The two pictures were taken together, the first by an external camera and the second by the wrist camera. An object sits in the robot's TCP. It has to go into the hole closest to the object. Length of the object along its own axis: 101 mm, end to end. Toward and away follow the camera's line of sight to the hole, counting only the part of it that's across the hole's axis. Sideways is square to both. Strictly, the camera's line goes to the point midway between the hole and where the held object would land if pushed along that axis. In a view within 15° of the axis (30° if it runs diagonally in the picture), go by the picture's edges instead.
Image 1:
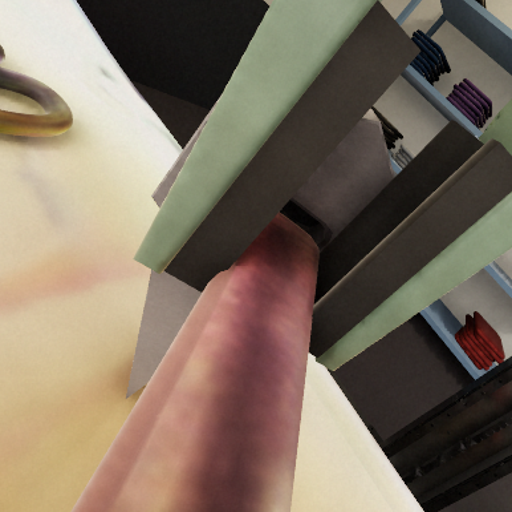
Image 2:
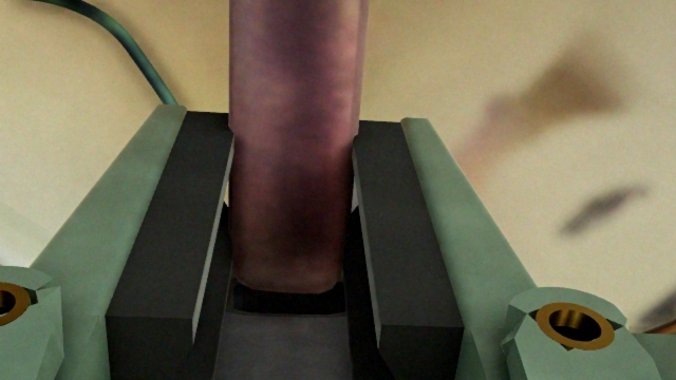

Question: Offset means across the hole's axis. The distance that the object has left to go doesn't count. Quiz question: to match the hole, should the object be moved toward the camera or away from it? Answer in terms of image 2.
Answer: Toward it
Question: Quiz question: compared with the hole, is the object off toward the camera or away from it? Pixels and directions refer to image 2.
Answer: Away from it
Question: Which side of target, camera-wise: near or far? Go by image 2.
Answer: Far.
